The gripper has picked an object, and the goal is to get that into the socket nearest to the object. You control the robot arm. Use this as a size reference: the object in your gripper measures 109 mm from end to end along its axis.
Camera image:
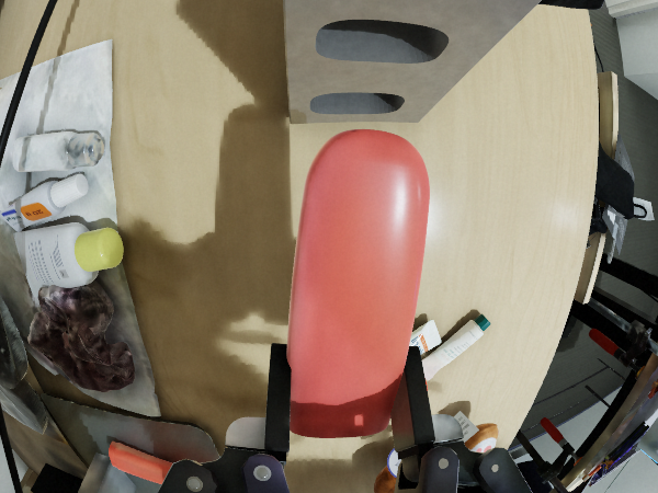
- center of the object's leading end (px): [374, 130]
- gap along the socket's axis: 28.8 mm
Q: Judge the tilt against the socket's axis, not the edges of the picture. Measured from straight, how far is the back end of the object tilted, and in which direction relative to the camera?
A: 16.7°, away from the camera
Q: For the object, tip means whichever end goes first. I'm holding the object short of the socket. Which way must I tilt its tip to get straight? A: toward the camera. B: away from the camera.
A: B
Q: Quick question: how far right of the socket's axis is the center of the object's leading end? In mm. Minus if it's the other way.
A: -6.1
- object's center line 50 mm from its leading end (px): [354, 299]
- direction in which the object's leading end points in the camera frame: [0.10, -0.96, -0.28]
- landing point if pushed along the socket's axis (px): [363, 44]
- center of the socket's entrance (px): [383, 43]
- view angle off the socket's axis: 53.2°
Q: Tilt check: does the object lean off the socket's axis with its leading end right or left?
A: right
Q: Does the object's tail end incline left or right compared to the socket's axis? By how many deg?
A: left, 12.9°
